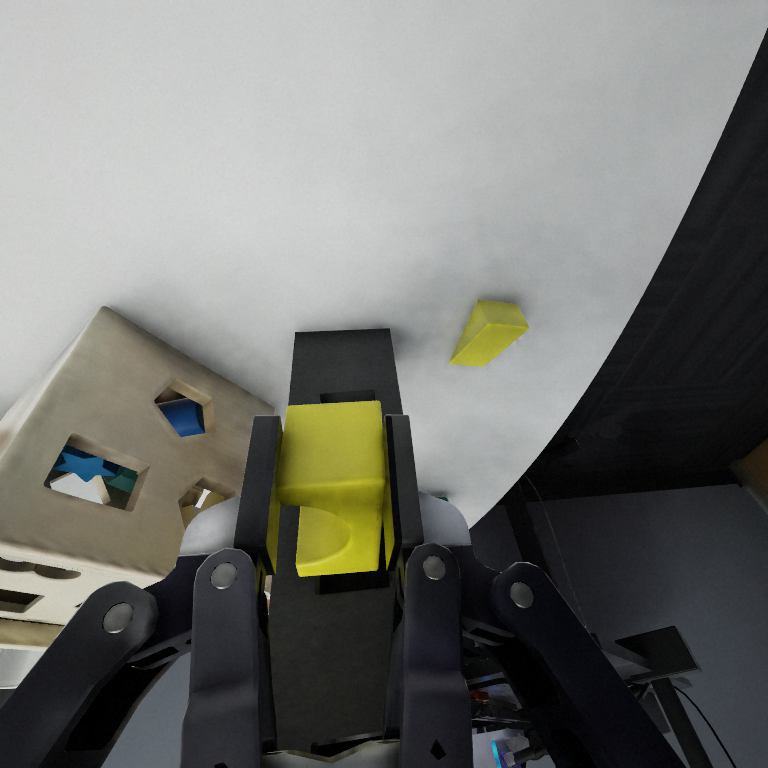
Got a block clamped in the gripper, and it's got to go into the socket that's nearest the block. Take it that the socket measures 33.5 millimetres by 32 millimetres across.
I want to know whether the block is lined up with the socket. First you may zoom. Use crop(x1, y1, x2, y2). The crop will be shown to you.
crop(170, 330, 450, 610)
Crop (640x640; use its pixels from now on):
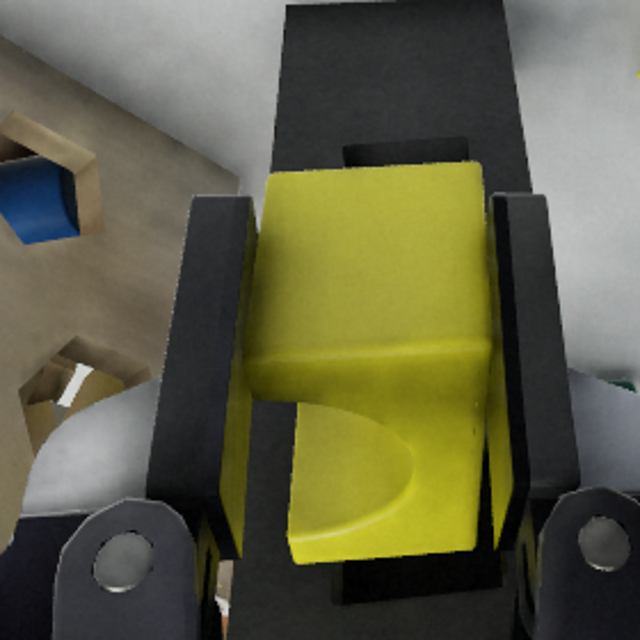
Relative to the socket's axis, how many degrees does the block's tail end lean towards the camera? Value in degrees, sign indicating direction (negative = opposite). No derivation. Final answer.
-2
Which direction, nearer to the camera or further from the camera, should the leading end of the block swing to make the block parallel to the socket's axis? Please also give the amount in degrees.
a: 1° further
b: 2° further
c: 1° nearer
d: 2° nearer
b
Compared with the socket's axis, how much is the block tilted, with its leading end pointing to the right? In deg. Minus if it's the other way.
-1
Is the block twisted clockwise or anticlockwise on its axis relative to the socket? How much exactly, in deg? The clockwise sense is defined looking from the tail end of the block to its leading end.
1° clockwise
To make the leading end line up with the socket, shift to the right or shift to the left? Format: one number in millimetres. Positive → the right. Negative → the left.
5
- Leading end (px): (387, 466)
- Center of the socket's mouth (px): (418, 503)
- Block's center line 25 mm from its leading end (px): (380, 392)
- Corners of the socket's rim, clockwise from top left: (334, 426), (494, 414), (512, 589), (330, 605)
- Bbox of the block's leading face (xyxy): [293, 381, 478, 566]
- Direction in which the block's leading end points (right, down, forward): [-0.03, 0.71, 0.70]
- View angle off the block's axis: 26°
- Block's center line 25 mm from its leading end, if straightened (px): (377, 396)
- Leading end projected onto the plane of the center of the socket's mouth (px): (393, 510)
